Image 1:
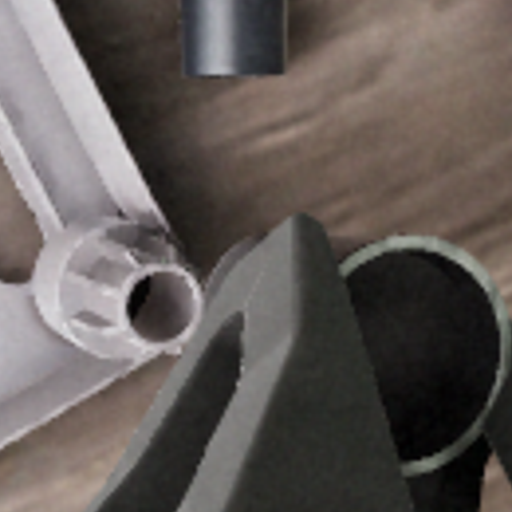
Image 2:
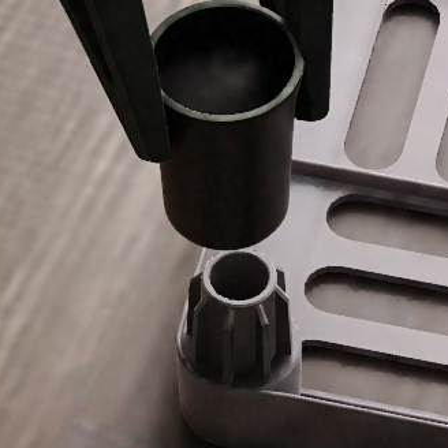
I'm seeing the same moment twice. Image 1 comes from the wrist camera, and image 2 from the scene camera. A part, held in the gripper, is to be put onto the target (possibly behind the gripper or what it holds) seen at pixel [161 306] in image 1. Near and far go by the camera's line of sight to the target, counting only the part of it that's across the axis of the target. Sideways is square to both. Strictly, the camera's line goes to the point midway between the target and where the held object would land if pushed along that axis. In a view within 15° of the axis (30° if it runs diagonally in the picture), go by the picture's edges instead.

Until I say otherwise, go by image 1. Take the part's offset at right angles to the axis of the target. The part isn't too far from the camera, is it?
Yes, it is.

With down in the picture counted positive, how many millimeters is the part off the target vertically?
-6 mm
